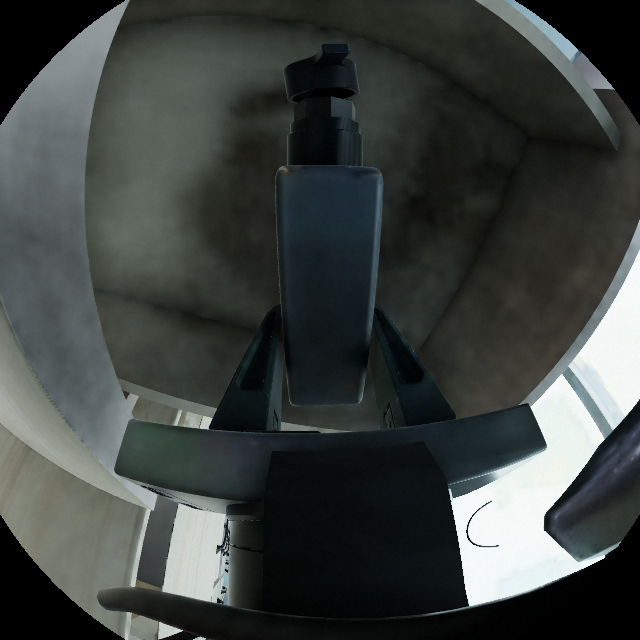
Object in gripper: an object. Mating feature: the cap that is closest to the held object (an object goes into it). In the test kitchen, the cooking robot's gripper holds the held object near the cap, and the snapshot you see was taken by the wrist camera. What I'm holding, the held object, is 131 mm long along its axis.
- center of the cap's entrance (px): [323, 96]
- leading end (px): [325, 106]
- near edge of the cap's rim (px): [322, 88]
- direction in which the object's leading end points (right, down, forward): [0.00, -0.88, -0.48]
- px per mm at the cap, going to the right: 2.4
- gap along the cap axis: 5.7 mm
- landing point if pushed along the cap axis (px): [323, 93]
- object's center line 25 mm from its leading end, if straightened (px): [332, 160]

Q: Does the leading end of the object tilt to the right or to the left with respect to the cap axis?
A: right

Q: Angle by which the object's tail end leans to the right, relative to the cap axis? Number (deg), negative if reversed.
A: -7

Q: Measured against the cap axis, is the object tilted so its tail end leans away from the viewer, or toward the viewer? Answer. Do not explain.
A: toward

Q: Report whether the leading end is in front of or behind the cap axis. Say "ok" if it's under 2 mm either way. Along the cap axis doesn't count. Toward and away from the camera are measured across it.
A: in front
